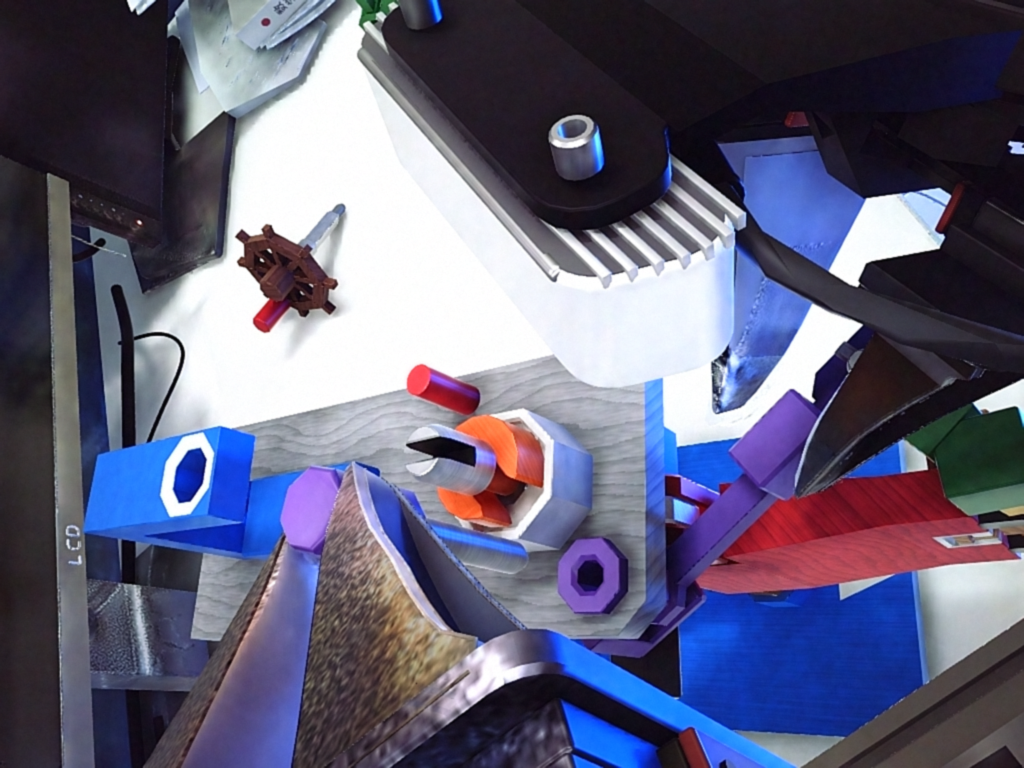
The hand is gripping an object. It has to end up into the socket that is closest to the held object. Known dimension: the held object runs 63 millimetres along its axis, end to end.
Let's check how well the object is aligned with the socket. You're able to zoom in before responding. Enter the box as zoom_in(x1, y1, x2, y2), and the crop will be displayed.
zoom_in(400, 440, 690, 730)
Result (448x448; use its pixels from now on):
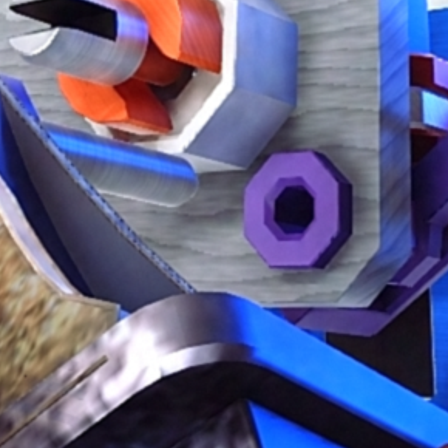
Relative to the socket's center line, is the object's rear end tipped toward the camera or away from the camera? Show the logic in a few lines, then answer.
If it were straight, the object would be seen about 38° from end-on
It's seen about 34° from end-on
Its rear end leans 38 - 34 = 4° toward the camera, so its leading end points away from the camera
=> Toward
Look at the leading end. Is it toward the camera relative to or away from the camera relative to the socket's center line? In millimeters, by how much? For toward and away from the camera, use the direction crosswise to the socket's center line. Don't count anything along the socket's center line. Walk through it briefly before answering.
Leading end at (187, 184), socket at (290, 208)
Gap along the axis ≈ 29.8 mm
Pushed straight in, it lands at (302, 211)
Its miss has a component of 12.2 px toward the camera
Scale that way ≈ 5.36 px/mm
Offset = 12.2 / 5.36 = 2.3 mm
=> Toward, 2.3 mm
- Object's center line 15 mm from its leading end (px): (125, 169)
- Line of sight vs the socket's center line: 34°
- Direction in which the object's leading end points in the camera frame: [0.56, 0.29, 0.78]
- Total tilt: 4°
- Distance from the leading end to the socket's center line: 2.3 mm
